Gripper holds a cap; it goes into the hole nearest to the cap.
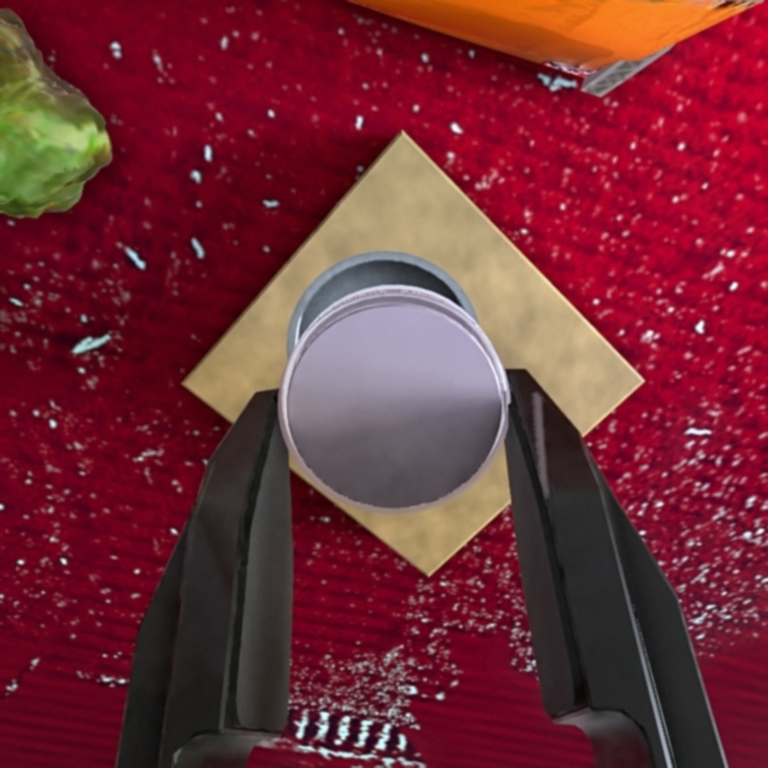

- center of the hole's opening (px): [384, 350]
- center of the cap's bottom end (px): [393, 388]
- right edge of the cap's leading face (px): [497, 372]
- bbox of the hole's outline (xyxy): [295, 260, 472, 431]
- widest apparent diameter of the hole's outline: 178 px
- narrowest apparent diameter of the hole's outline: 171 px
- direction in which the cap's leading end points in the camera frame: [0.02, -0.28, 0.96]
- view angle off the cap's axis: 16.6°
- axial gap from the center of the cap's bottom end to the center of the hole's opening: 28.4 mm
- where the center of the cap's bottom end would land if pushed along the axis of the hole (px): [386, 348]
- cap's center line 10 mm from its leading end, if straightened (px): [397, 407]
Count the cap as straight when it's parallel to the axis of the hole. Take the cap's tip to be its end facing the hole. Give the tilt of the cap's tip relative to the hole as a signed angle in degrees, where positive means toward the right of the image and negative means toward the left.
+2.9°
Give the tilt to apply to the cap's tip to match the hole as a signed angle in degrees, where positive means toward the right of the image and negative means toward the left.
-2.9°
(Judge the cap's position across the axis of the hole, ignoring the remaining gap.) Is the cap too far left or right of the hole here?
right
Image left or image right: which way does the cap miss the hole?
Image right
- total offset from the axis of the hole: 0.7 mm
